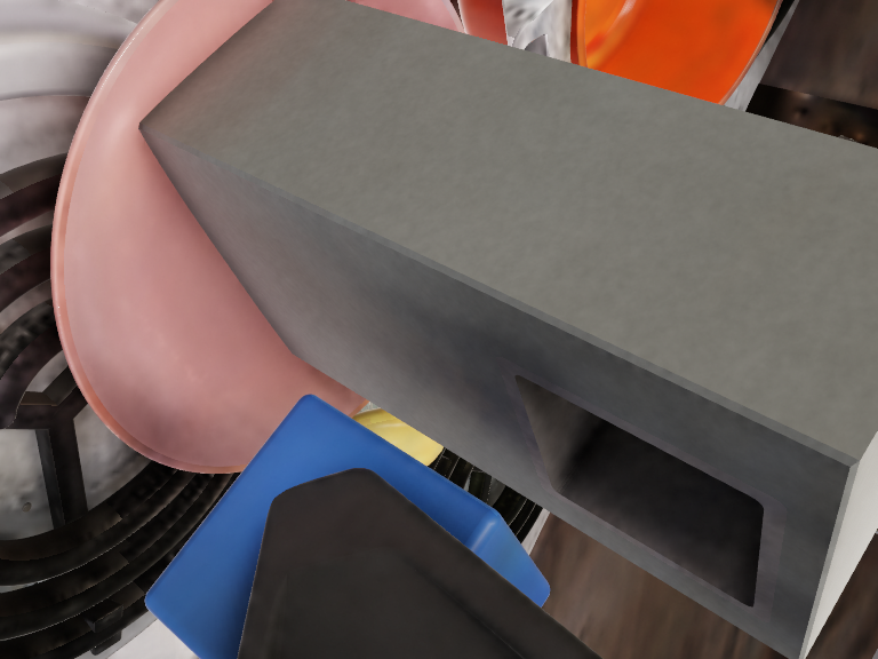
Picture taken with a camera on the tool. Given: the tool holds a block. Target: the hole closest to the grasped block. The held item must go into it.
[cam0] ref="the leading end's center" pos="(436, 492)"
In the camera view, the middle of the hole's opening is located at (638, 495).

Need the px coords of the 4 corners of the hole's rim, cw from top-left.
(512, 371), (764, 503), (753, 609), (553, 490)
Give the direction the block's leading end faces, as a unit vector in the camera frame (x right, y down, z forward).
[0.58, -0.77, 0.27]
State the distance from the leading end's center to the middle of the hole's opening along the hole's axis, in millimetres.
15.8
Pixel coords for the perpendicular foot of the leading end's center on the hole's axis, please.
(567, 598)
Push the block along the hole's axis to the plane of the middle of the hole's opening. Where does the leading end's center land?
(511, 395)
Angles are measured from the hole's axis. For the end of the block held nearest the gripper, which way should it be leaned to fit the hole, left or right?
left
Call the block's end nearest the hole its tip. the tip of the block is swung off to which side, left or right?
left
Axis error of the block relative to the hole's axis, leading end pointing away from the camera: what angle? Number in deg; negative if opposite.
-4.7
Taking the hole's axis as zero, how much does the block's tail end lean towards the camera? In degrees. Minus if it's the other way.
-4.7
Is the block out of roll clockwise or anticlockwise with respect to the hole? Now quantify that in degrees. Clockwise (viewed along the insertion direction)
1.1 deg clockwise
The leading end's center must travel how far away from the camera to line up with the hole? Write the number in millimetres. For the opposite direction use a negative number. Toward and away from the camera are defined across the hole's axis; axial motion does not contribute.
+2.1
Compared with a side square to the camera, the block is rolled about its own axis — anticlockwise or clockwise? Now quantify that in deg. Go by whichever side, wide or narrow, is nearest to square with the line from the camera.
25.7 deg anticlockwise
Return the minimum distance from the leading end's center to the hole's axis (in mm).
20.2
